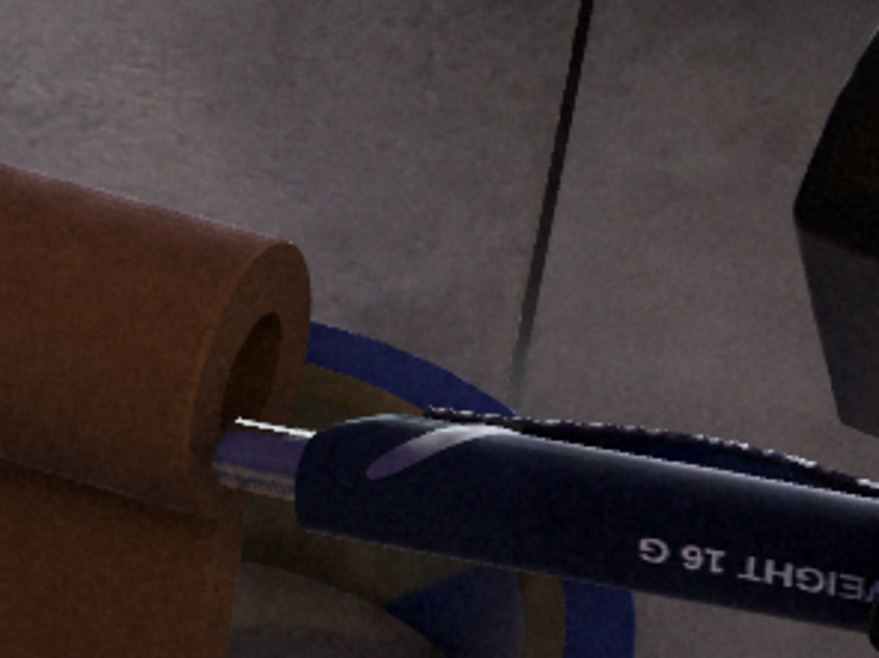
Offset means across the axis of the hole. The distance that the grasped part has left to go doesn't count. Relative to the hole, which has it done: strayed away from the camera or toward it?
toward
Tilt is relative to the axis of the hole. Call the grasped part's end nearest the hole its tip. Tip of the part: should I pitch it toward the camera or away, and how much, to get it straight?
Toward, 6°
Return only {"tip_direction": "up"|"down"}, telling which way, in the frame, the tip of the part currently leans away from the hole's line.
{"tip_direction": "down"}
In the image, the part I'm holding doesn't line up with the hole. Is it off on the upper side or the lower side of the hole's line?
lower
